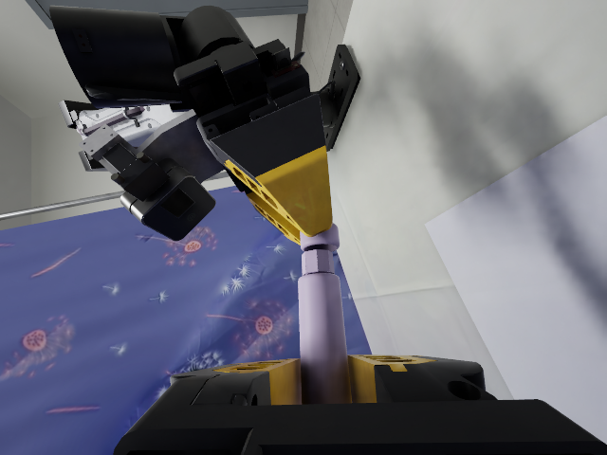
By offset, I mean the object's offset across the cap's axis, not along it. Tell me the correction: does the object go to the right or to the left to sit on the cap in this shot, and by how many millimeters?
To the right, 2.1 millimeters
